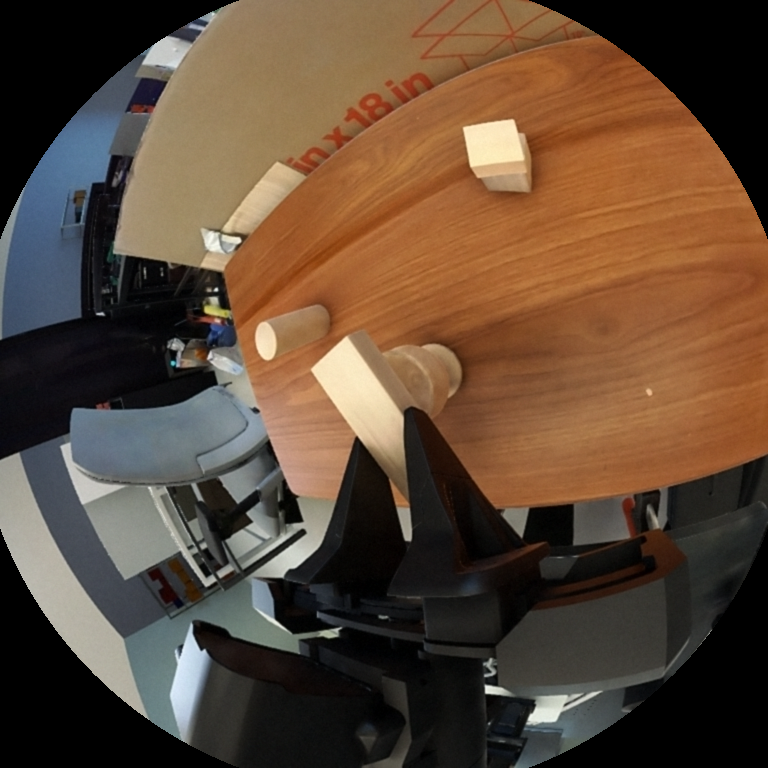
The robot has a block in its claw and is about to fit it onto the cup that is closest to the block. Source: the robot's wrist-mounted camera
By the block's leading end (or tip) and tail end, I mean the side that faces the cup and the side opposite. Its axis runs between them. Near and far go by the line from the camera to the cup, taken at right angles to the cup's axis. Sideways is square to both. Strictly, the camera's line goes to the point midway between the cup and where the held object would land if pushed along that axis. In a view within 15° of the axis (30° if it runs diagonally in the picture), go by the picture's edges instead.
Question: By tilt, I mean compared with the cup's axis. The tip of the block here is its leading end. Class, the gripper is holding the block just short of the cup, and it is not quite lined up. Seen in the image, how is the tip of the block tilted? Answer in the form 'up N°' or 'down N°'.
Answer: up 9°
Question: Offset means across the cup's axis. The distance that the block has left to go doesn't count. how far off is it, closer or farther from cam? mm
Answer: closer, 6.4 mm
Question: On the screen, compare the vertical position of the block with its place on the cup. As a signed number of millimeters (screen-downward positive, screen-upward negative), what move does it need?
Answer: -13.5 mm
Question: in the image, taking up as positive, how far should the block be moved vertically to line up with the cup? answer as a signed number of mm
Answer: +13.5 mm
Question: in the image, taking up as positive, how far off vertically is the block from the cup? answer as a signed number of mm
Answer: -13.5 mm
